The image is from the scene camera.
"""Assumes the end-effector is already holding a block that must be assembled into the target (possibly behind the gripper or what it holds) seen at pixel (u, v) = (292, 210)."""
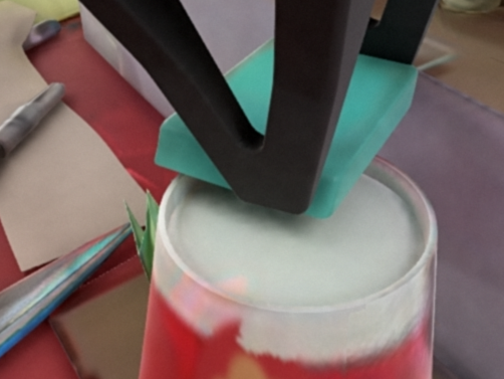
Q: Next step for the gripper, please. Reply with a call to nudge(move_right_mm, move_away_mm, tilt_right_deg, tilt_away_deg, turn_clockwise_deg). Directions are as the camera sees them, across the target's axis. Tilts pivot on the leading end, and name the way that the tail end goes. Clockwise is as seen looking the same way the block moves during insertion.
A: nudge(0.6, -22.2, 1, 2, 0)

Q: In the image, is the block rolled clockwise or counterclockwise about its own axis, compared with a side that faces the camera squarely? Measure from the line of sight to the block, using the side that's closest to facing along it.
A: clockwise
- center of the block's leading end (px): [288, 133]
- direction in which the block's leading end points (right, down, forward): [0.09, 0.89, 0.46]
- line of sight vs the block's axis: 56 degrees
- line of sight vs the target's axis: 52 degrees
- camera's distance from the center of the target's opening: 14.5 cm
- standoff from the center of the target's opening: 3.7 mm
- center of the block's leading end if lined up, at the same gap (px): [291, 194]
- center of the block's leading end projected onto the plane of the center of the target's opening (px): [288, 147]
